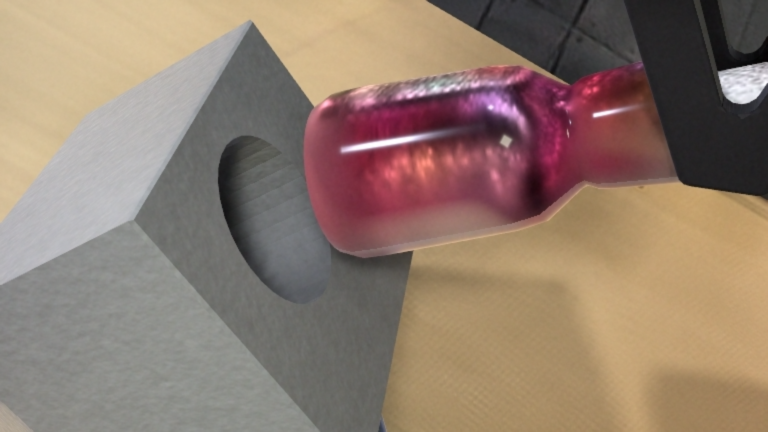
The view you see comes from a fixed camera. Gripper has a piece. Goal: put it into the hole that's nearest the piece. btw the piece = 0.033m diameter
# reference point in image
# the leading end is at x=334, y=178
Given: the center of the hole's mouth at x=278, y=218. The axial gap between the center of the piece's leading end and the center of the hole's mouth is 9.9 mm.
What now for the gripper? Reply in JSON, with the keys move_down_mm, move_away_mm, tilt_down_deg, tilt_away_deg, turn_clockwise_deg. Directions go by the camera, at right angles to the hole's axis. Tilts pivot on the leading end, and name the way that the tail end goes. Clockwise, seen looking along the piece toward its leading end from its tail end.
{"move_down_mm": 2.5, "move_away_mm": -9.6, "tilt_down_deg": -14, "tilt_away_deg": -3, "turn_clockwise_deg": 0}

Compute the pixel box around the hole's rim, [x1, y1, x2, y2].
[218, 135, 331, 304]

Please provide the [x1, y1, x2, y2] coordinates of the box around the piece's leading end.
[299, 102, 363, 254]

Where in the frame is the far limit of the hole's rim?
x=315, y=200

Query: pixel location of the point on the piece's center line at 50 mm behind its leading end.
x=585, y=134

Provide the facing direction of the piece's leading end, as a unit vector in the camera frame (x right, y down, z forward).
[-0.93, 0.15, 0.34]

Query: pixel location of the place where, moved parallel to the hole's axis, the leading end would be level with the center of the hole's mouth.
x=294, y=197
